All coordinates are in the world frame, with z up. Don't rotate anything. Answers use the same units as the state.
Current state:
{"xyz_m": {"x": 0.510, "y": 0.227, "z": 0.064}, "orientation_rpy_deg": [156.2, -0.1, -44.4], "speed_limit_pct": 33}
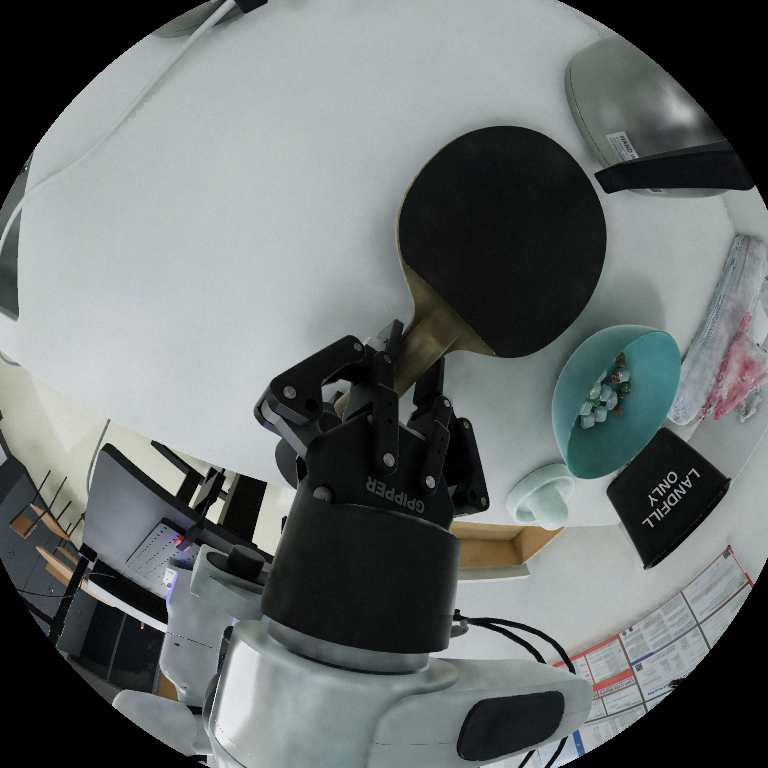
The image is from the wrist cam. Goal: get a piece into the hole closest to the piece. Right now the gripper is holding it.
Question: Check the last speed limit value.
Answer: 33%
